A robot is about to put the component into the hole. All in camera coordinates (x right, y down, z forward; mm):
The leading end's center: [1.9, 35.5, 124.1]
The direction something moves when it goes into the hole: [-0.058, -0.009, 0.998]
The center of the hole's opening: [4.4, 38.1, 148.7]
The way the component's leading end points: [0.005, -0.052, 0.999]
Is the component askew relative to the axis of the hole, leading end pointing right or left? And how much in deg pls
Right, 4 deg

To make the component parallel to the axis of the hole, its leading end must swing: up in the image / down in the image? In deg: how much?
Down, 2 deg

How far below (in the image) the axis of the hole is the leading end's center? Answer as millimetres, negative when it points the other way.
-2.8

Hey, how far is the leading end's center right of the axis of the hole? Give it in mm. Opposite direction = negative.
-3.9
